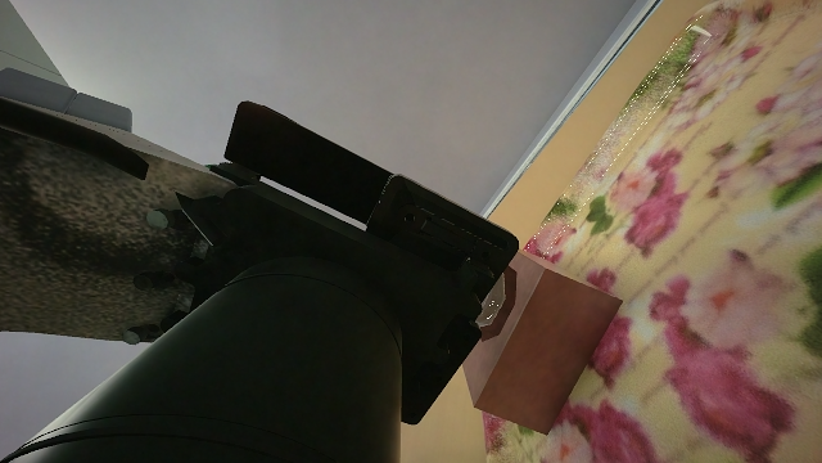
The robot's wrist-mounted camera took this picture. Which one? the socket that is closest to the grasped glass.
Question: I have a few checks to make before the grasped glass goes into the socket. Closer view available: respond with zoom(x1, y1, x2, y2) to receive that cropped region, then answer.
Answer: zoom(430, 220, 570, 360)
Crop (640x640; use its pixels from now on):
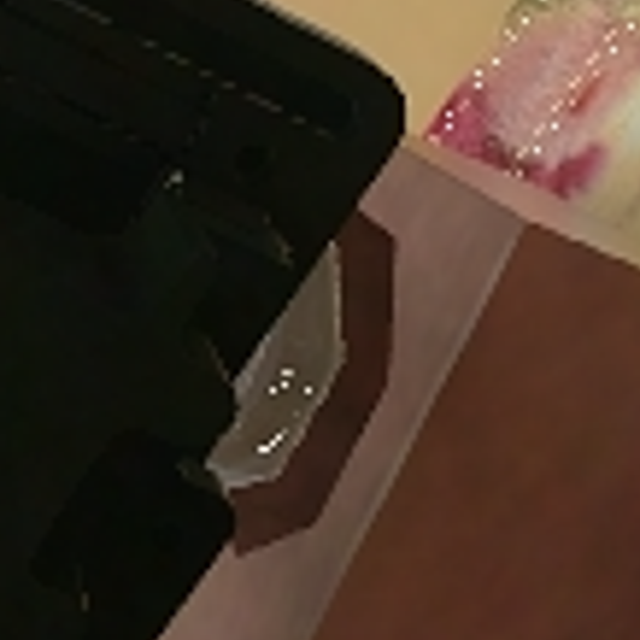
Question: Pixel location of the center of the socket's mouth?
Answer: x=292, y=370
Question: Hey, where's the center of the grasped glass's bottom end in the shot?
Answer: x=236, y=343
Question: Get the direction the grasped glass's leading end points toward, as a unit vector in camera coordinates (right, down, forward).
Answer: [0.87, 0.38, 0.33]
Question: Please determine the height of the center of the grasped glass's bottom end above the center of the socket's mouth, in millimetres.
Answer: 6.4 mm
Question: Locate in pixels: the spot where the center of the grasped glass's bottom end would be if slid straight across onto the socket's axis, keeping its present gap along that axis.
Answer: x=254, y=354
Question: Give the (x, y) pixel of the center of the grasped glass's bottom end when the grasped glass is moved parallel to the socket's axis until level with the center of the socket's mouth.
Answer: x=273, y=358
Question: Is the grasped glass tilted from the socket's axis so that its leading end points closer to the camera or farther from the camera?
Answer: Farther
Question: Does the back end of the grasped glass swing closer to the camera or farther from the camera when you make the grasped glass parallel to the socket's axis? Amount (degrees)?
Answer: Farther, 16 deg
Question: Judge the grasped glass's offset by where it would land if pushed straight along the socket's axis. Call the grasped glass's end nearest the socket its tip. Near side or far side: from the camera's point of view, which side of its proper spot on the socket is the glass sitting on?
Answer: Far side
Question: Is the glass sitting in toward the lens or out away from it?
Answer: out
